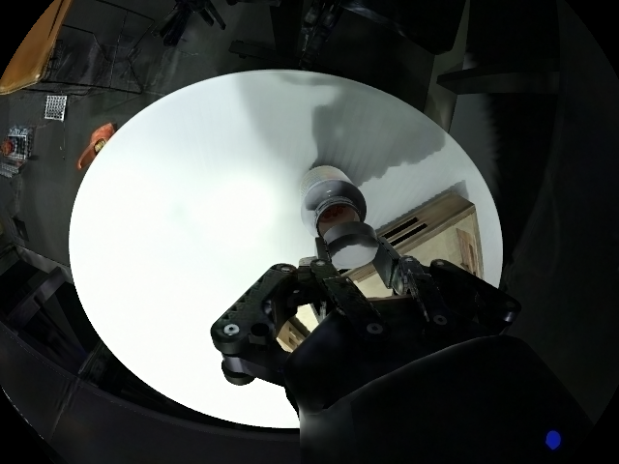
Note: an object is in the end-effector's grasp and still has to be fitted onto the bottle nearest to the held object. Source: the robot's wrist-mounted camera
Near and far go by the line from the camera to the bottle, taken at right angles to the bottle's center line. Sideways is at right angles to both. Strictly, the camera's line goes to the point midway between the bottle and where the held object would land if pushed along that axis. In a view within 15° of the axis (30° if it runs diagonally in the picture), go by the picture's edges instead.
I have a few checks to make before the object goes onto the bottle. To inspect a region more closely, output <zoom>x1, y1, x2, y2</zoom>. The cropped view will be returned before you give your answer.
<zoom>300, 190, 410, 300</zoom>
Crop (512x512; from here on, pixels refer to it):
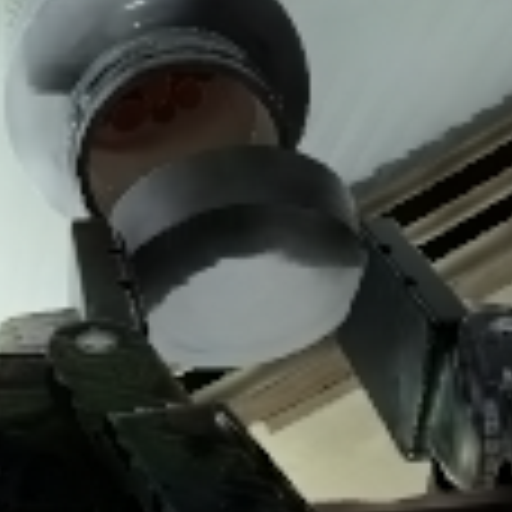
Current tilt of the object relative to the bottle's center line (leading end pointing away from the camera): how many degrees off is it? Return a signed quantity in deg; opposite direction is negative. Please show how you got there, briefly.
If it were straight, the object would be seen about 31° from end-on
It's seen about 50° from end-on
Its tail end leans 50 - 31 = 19° away from the camera, so its leading end points toward the camera
Answer: -19
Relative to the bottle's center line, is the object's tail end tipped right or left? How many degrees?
left, 9 degrees
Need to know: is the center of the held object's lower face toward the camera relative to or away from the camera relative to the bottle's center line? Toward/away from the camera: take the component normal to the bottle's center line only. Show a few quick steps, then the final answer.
Leading end at (230, 237), bottle at (185, 164)
Gap along the axis ≈ 9.6 mm
Pushed straight on, it lands at (217, 208)
Its miss has a component of 53.7 px away from the camera
Scale that way ≈ 5.52 px/mm
Offset = 53.7 / 5.52 = 9.7 mm
Answer: away
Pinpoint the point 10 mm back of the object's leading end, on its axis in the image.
(240, 287)
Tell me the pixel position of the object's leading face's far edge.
(264, 307)
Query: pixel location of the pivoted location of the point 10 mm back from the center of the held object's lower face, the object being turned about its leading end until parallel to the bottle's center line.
(243, 269)
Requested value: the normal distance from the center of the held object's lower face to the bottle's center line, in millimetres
9.9 mm
